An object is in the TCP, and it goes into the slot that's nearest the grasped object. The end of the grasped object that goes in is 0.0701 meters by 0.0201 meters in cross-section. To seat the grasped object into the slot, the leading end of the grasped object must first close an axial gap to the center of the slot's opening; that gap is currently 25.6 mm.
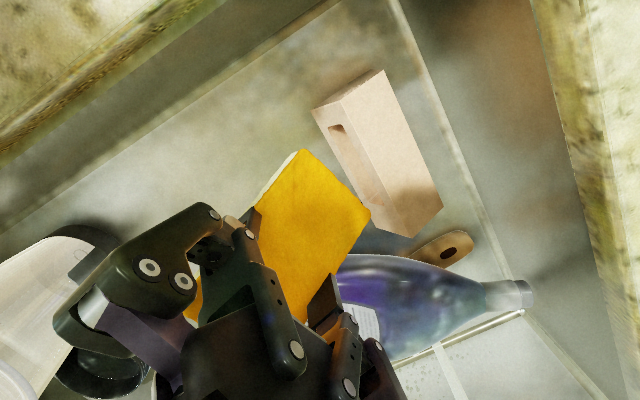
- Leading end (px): (335, 182)
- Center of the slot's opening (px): (356, 167)
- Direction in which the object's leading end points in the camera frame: [0.55, -0.77, 0.33]
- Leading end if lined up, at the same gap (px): (331, 187)
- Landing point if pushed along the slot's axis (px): (360, 161)
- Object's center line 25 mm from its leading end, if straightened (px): (307, 204)
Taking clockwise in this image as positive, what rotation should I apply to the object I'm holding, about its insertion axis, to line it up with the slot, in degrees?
+5°
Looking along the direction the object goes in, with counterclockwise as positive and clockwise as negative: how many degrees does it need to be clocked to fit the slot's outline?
-5°
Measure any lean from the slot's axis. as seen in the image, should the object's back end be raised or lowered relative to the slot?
it should be raised.
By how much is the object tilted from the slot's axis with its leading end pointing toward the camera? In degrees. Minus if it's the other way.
-2
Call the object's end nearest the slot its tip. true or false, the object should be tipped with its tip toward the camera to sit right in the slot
true
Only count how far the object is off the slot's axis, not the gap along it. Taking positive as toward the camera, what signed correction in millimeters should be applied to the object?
-11 mm
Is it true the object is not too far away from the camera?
Yes
